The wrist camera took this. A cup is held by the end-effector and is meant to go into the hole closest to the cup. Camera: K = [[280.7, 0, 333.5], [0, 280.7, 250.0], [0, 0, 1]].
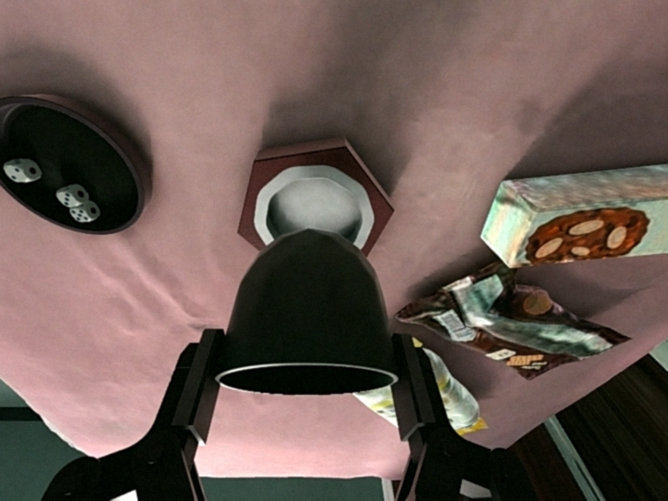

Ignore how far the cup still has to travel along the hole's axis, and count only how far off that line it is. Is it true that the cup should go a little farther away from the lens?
No
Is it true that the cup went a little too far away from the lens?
Yes
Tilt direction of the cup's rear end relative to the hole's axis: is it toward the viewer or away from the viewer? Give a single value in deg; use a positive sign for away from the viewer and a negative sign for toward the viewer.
19
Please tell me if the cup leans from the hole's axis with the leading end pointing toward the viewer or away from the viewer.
Toward
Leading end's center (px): (313, 252)
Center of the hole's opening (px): (314, 222)
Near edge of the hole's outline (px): (316, 176)
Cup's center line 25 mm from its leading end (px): (311, 292)
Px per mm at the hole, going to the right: 1.5
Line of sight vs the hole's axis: 32 deg
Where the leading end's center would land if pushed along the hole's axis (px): (314, 224)
